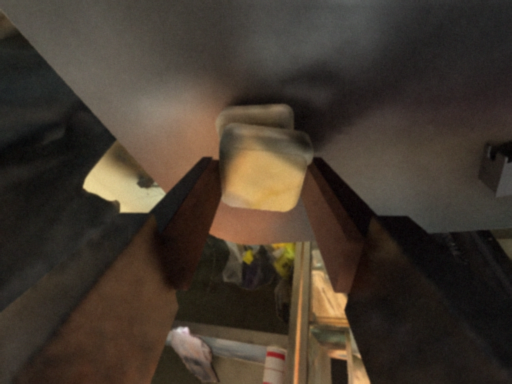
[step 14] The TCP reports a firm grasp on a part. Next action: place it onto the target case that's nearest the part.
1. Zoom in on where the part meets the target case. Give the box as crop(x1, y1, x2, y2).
crop(200, 60, 370, 230)
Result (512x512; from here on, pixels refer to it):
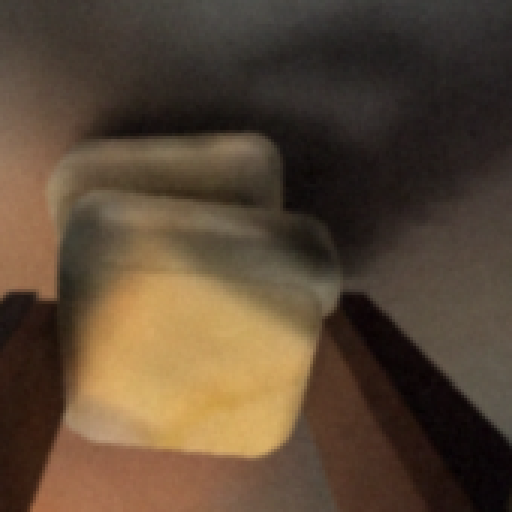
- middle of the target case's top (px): (162, 282)
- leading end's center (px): (187, 311)
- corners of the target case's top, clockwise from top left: (44, 188), (260, 182), (264, 363), (87, 356)
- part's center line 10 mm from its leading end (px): (187, 356)
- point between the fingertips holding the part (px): (184, 353)
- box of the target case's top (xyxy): [44, 182, 264, 363]
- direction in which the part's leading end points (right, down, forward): [0.02, -0.68, 0.73]
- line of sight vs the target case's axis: 35°
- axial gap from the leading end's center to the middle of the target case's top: 7.4 mm
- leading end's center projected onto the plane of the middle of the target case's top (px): (196, 281)
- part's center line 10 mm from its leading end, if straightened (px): (174, 356)
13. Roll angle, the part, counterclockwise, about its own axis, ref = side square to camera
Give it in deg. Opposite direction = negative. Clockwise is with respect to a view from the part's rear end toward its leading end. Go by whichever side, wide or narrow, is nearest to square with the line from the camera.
-7
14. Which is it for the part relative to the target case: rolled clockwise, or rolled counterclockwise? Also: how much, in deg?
clockwise, 13°
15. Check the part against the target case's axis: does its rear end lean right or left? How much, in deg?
right, 9°
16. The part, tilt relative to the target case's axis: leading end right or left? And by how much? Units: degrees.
left, 9°
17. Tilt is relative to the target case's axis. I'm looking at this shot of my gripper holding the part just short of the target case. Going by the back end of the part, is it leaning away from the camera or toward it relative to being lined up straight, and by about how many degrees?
Toward the camera, 4°
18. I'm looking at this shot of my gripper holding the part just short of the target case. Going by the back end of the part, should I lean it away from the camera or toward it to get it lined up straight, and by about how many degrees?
Away from the camera, 4°
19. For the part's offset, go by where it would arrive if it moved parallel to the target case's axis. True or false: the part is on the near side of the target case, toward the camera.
True
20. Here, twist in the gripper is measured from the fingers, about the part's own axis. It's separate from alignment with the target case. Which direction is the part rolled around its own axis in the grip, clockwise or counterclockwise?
clockwise
